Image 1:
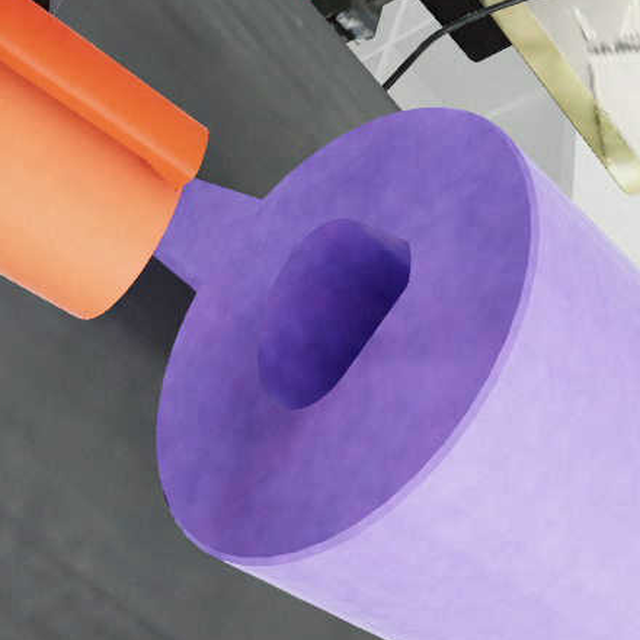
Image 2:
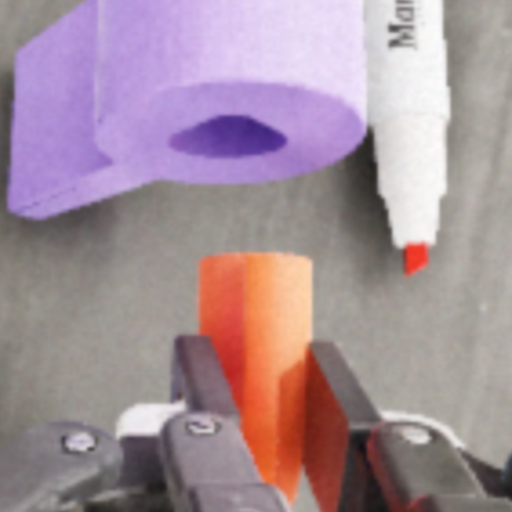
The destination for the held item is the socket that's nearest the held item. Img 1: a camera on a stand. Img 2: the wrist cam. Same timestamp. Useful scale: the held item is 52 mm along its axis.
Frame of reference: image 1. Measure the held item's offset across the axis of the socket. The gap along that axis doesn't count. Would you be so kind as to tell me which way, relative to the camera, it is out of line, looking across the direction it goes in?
Toward the camera
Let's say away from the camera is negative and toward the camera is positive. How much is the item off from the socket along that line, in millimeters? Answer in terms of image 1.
+5 mm
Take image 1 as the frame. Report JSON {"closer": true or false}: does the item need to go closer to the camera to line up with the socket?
{"closer": false}
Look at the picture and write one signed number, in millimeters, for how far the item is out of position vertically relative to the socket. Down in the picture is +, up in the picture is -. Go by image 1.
+3 mm
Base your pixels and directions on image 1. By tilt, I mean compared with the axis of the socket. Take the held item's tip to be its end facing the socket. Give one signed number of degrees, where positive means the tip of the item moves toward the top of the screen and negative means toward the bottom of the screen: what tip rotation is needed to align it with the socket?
-2
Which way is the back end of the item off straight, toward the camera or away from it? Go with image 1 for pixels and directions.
Away from the camera, by 3°.
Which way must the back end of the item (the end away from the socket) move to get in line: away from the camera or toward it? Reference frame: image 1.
Toward it
